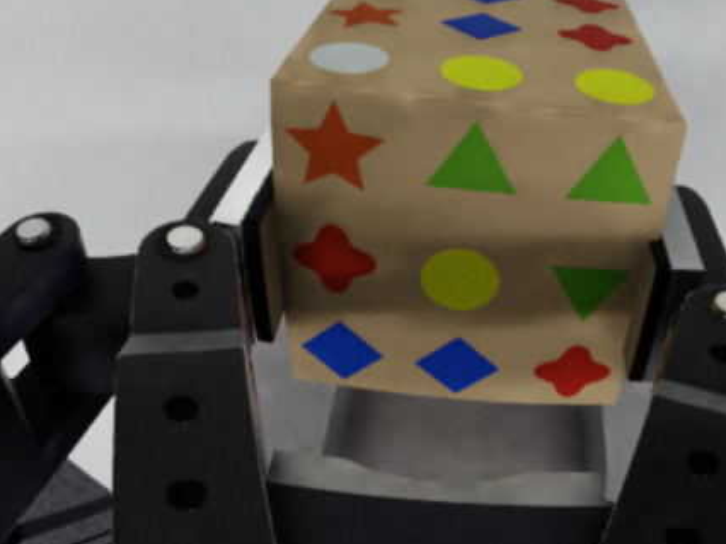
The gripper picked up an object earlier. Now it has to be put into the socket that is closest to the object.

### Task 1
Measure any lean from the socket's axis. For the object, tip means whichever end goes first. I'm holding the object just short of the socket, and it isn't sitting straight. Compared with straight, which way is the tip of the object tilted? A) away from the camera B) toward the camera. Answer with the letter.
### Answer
B
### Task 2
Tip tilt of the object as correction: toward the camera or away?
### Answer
As correction, the tip should be tilted 5° away from the camera.
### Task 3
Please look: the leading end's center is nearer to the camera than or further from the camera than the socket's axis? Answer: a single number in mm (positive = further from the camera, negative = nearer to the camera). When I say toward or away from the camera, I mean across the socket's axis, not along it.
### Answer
-0.3
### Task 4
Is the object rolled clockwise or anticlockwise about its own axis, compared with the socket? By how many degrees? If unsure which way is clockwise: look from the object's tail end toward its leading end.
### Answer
1° anticlockwise
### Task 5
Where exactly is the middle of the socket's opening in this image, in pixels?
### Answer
(470, 379)
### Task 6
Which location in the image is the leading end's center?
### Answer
(464, 298)
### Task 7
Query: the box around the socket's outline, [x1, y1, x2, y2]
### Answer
[317, 277, 611, 496]
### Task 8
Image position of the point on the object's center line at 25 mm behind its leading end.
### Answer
(469, 189)
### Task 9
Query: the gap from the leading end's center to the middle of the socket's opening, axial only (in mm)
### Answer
25.7
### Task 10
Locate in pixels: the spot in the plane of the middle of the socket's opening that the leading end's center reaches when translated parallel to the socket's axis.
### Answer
(459, 380)
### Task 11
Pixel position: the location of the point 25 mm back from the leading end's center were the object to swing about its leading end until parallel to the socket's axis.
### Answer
(471, 196)
